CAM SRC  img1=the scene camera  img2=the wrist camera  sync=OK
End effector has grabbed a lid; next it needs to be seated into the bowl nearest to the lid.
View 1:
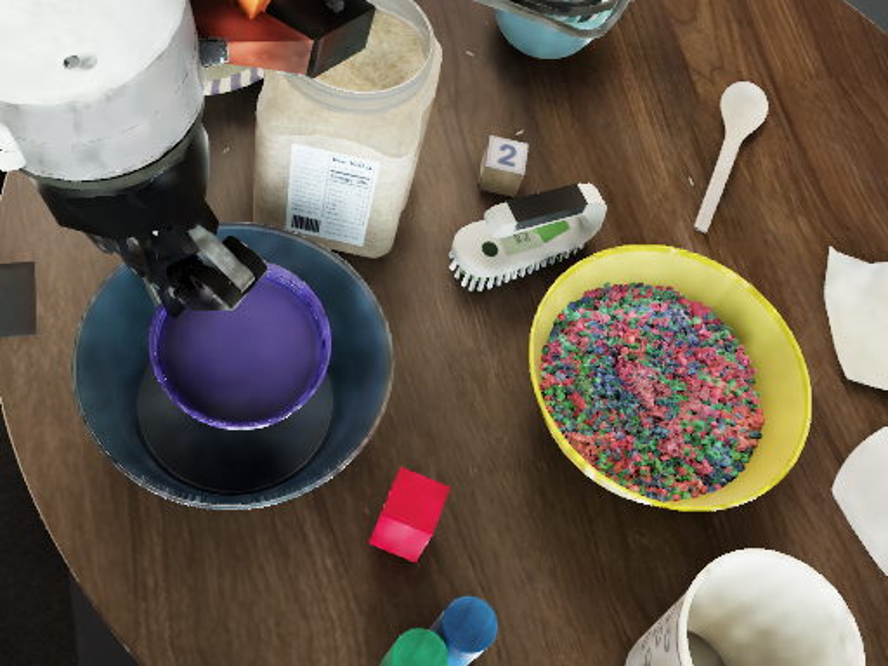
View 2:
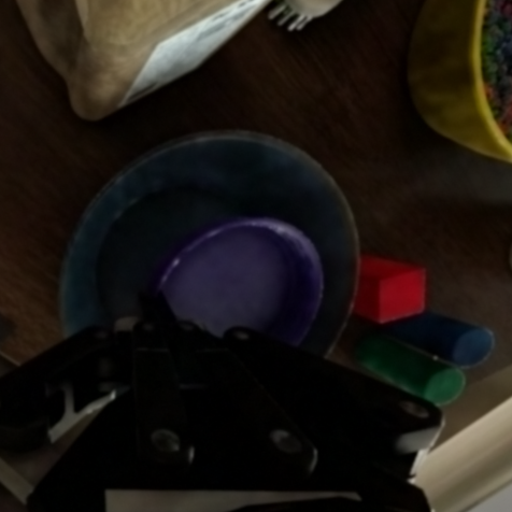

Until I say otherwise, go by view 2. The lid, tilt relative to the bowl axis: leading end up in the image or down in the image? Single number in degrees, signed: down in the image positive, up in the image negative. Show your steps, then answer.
Leading end at (220, 299)
10 mm back along its center line: (231, 307)
If it were straight, that would be at (229, 305)
The difference has a component of 2.1 px down in the image
At about 1.84 px/mm, that's 2.1 / 1.84 = 1.1 mm
Its tail end leans asin(1.1 / 10) = 6° that way, so its leading end points up in the image
Final answer: -6
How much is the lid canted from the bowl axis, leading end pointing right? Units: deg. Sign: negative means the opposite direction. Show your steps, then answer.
Leading end at (220, 299)
10 mm back along its center line: (231, 307)
If it were straight, that would be at (229, 305)
The difference has a component of 1.8 px right
At about 1.86 px/mm, that's 1.8 / 1.86 = 1.0 mm
Its tail end leans asin(1.0 / 10) = 6° that way, so its leading end points left
Final answer: -6
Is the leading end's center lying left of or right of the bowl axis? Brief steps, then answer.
Leading end at (220, 299), bowl at (210, 298)
Gap along the axis ≈ 9.1 mm
Pushed straight in, it lands at (213, 295)
Its miss has a component of 3.2 px right
Scale that way ≈ 1.69 px/mm
Offset = 3.2 / 1.69 = 1.9 mm
Final answer: right
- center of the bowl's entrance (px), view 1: (236, 356)
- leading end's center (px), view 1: (241, 349)
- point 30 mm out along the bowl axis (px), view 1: (236, 332)
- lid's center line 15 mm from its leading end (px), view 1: (241, 340)
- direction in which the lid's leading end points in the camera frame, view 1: [-0.19, 0.32, 0.93]
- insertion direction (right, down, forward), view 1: [-0.18, 0.45, 0.87]
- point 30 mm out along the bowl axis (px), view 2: (236, 316)
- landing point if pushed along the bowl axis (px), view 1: (241, 356)
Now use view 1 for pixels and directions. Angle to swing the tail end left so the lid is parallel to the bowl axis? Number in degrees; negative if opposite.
0
